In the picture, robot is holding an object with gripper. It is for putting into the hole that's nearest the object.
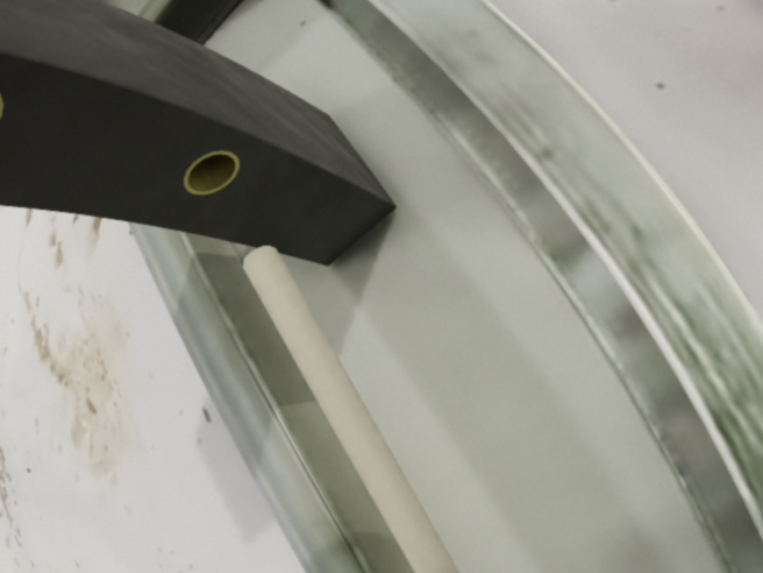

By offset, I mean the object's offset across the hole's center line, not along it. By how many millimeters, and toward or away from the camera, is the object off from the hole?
8.8 mm away from the camera.
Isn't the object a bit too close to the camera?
No
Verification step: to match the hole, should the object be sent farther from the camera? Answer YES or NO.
NO
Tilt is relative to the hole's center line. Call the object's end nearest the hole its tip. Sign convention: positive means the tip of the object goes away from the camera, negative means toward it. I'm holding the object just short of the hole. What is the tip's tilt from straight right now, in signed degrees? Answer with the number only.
-8
